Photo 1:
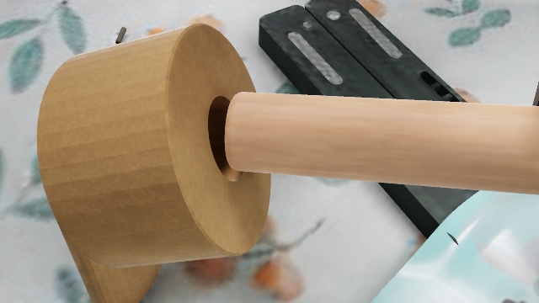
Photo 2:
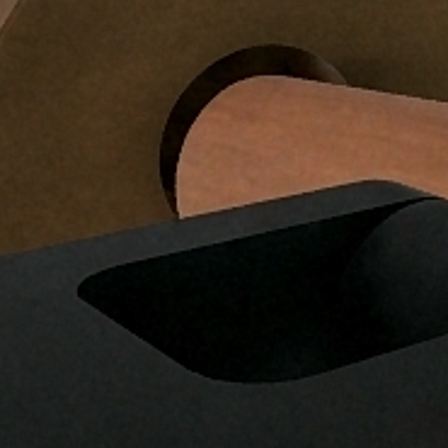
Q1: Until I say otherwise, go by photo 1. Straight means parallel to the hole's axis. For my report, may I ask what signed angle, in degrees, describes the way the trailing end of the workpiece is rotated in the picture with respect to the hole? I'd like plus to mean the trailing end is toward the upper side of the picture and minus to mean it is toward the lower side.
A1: -14°
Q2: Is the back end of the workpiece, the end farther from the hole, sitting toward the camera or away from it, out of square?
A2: Away from it
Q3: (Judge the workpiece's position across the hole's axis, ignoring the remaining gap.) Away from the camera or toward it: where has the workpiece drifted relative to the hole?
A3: Toward it
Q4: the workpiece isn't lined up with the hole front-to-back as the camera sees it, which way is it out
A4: forward, toward the camera
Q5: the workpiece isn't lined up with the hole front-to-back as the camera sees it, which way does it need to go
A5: back, away from the camera
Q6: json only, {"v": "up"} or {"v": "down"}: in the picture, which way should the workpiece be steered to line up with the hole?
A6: {"v": "down"}
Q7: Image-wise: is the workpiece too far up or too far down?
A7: Too far up
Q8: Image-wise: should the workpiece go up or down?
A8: Down
